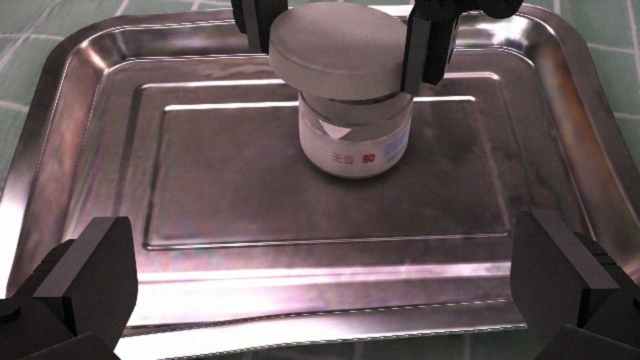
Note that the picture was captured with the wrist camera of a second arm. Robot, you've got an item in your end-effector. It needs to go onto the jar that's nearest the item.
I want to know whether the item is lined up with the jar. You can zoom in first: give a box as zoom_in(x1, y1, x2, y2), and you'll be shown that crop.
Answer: zoom_in(200, 0, 480, 280)
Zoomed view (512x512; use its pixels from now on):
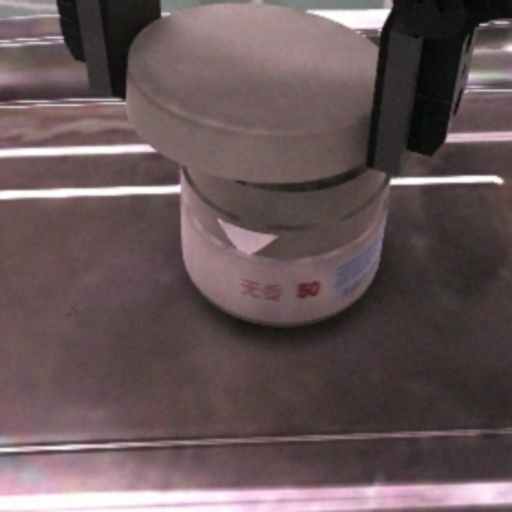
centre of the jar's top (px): [288, 116]
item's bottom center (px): [256, 111]
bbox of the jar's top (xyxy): [181, 47, 395, 193]
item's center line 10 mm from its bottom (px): [261, 67]
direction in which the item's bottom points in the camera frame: [-0.08, 0.76, 0.64]
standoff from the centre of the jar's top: 11.0 mm
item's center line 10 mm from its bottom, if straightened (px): [257, 73]
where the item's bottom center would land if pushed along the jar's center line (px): [255, 151]

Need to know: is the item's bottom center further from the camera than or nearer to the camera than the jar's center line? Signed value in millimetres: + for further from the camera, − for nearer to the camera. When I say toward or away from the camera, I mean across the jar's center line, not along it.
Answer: -11.1

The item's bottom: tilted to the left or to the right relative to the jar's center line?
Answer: left

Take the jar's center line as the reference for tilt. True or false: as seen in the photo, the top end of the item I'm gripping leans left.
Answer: False

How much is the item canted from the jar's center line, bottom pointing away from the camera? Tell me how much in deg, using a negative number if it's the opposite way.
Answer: -12

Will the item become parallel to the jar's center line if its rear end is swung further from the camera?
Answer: no

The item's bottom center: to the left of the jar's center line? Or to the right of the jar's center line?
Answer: left
